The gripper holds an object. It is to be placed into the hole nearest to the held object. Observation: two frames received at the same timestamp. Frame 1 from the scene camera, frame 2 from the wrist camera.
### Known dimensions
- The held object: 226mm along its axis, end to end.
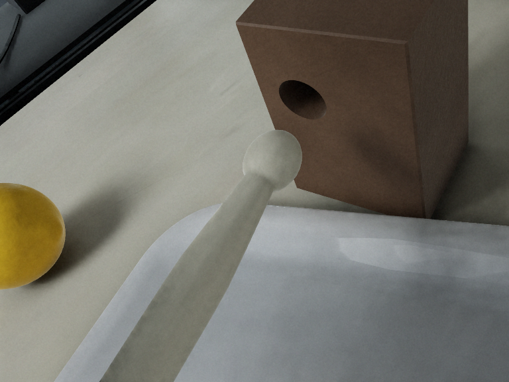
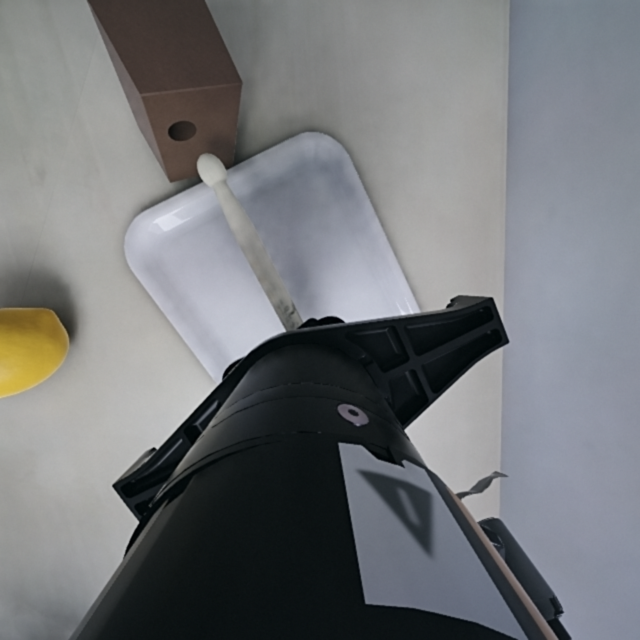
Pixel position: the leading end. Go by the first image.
[288, 135]
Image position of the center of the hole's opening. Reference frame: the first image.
[302, 100]
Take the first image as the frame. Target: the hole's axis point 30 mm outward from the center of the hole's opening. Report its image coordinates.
[249, 174]
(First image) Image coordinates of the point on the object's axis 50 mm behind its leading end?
[193, 289]
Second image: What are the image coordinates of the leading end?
[203, 155]
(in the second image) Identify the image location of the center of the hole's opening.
[182, 131]
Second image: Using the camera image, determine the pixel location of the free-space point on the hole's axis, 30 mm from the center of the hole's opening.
[210, 184]
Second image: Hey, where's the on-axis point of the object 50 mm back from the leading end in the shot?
[247, 237]
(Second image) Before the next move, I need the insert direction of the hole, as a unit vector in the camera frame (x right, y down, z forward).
[-0.43, -0.88, -0.21]
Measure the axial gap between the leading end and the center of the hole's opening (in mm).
14.9 mm
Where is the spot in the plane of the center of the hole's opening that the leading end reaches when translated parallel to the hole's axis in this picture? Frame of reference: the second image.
[189, 128]
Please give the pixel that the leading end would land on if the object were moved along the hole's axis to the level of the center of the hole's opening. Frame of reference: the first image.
[313, 99]
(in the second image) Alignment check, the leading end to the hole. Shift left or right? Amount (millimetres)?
left, 4.4 mm
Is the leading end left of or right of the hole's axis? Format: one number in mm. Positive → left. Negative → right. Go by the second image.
-4.4
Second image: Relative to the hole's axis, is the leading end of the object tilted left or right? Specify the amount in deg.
0°
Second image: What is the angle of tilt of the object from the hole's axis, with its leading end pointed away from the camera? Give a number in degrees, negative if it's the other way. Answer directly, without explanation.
-4
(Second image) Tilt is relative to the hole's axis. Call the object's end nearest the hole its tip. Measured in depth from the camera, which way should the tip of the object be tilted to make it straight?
Away from the camera
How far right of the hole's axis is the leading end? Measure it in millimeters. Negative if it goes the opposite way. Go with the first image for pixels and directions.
2.5
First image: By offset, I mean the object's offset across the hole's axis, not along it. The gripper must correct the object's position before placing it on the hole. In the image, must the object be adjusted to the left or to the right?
To the left
